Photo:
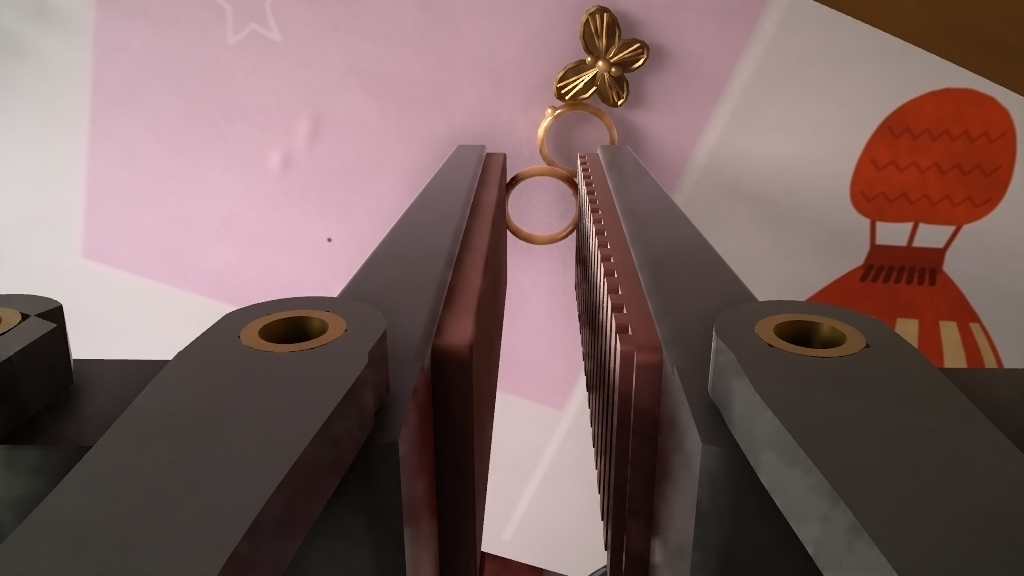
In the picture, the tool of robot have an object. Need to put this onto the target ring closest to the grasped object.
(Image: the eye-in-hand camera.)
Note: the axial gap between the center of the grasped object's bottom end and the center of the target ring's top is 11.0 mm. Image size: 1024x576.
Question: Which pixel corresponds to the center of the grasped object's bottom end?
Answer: [544, 201]

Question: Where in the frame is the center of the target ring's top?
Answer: [574, 142]

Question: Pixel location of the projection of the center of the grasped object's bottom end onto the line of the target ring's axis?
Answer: [573, 171]

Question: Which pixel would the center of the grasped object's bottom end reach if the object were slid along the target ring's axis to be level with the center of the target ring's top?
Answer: [547, 171]

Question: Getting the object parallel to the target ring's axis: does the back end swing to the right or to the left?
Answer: left

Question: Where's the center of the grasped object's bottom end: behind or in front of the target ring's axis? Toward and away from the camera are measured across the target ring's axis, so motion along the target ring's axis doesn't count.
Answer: behind

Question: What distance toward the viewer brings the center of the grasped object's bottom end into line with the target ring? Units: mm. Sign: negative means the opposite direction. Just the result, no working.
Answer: 5.3
